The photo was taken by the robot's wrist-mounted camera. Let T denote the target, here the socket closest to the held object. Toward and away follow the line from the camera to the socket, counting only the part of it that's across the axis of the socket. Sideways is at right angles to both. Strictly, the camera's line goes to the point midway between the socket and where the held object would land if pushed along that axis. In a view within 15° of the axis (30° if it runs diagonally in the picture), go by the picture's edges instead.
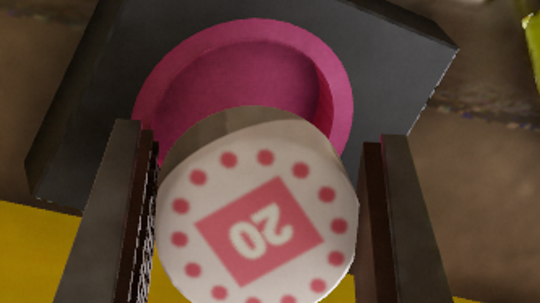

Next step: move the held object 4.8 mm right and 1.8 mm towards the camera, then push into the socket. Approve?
No. Tilt the held object's back end 5 deg right and 13 deg away from the camera, pivoting on its leading end. Then make that move, and push it straight in.
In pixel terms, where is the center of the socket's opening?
(243, 125)
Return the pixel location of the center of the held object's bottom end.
(251, 197)
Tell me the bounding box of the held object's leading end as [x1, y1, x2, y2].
[155, 105, 346, 283]
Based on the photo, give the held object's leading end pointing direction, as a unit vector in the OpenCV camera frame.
[-0.09, -0.38, 0.92]
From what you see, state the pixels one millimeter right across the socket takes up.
5.2
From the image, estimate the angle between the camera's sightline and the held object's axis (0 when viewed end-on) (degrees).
23 deg
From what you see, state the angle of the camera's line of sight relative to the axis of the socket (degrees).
32 deg
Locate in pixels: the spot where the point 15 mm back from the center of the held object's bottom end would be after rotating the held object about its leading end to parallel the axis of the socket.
(273, 242)
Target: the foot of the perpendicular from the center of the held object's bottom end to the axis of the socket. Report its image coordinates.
(271, 177)
